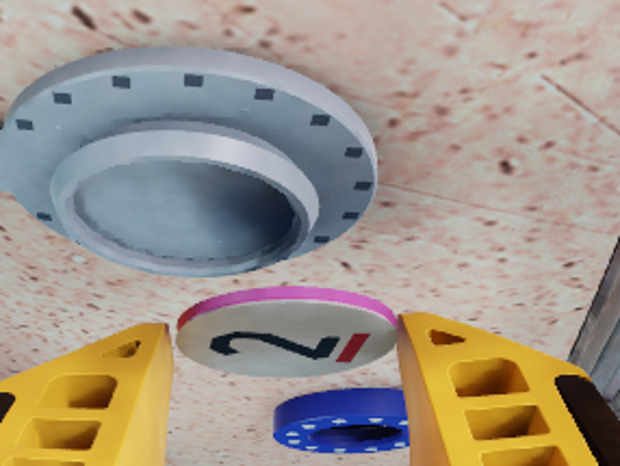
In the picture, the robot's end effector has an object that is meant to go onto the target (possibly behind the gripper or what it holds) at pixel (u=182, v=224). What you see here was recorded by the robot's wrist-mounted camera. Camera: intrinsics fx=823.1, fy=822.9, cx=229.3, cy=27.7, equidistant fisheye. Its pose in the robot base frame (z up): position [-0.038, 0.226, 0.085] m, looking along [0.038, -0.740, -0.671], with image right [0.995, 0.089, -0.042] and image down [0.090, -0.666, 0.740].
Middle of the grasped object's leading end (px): (286, 328)
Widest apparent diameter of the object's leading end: 220 px
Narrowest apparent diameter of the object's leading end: 79 px
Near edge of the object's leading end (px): (295, 283)
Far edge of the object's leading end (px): (279, 363)
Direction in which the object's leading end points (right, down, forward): [0.02, -0.74, 0.67]

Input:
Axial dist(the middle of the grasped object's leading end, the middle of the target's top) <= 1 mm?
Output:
No
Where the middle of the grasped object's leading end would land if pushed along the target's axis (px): (287, 249)

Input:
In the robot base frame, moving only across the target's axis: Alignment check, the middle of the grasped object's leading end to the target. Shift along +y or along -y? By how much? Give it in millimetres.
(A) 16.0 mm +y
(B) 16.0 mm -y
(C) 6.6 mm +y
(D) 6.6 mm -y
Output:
C

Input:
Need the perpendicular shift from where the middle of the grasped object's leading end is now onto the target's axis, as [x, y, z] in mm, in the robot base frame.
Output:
[-20.4, 6.6, 0.0]

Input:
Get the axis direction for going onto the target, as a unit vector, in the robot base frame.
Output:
[0.00, 0.00, -1.00]

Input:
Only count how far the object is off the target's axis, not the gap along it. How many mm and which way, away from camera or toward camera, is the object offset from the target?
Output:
8.2 mm away from the camera.

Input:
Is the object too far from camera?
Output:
Yes

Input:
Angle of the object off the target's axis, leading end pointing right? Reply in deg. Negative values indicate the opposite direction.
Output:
-1
